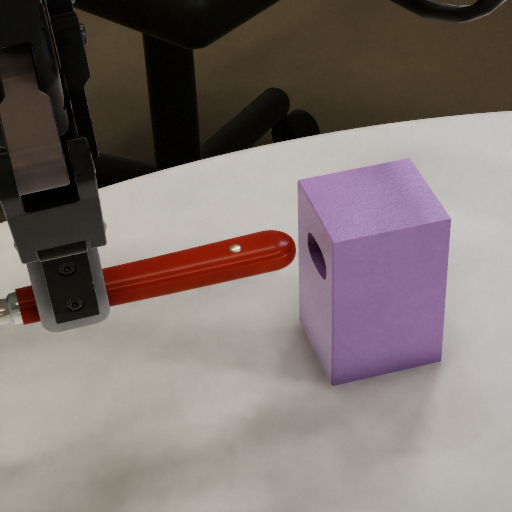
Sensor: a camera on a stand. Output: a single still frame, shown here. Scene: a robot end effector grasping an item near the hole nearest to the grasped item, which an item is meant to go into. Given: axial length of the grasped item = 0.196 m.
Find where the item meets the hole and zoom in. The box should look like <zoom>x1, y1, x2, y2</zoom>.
<zoom>70, 70, 370, 370</zoom>
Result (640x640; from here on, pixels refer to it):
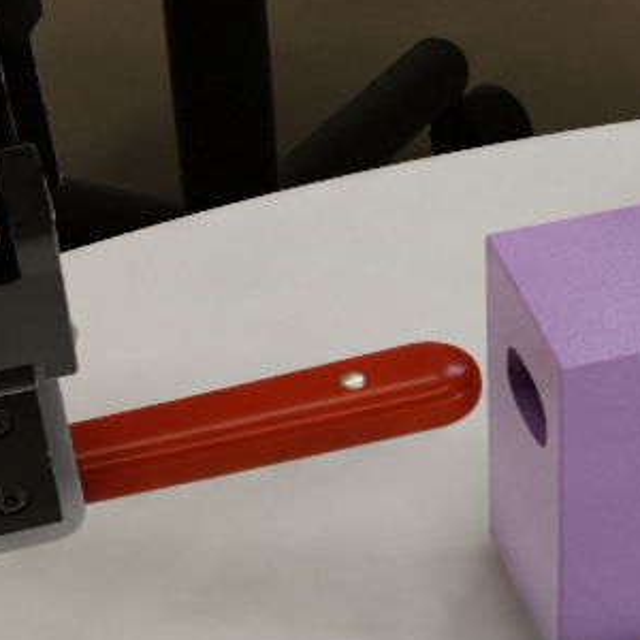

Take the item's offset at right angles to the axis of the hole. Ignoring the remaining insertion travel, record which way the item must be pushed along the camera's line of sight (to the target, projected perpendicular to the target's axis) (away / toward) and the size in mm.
Away, 2 mm

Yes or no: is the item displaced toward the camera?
Yes

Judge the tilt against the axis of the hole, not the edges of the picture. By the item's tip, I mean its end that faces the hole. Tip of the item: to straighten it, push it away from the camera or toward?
Away

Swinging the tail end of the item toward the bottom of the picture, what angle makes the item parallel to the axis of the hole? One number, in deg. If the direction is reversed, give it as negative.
-3
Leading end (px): (479, 372)
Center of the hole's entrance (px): (526, 396)
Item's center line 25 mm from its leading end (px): (323, 412)
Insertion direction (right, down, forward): [0.96, -0.20, 0.21]
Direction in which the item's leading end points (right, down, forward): [0.96, -0.24, 0.15]
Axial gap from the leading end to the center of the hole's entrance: 7 mm
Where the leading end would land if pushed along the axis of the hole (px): (523, 363)
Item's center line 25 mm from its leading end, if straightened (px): (323, 404)
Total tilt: 4°
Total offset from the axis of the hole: 6 mm
